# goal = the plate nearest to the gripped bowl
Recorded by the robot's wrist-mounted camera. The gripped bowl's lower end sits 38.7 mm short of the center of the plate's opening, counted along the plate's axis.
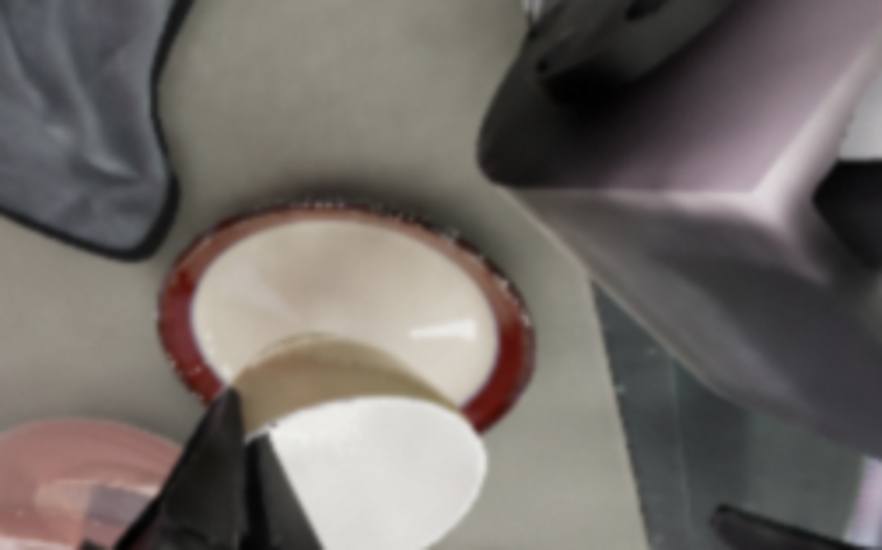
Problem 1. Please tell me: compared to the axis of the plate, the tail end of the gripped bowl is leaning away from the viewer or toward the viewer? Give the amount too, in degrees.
Toward, 9.6°

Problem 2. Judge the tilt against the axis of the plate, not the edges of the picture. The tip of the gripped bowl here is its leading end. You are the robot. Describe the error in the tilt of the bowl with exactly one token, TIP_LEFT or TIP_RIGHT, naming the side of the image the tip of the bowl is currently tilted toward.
TIP_LEFT

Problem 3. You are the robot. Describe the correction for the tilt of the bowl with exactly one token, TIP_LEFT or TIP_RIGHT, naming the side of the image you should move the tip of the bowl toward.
TIP_RIGHT

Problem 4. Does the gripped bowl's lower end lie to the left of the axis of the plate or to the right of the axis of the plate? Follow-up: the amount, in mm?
Left, 12.1 mm

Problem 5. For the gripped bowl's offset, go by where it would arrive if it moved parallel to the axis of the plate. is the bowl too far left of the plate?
yes

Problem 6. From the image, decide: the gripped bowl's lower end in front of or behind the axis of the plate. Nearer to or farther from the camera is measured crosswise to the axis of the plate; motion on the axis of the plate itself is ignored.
In front
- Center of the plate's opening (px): (335, 363)
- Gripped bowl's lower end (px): (306, 390)
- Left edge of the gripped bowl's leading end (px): (233, 394)
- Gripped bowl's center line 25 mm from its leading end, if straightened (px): (297, 433)
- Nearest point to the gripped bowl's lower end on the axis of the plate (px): (326, 420)
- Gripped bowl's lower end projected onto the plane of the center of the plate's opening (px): (318, 332)
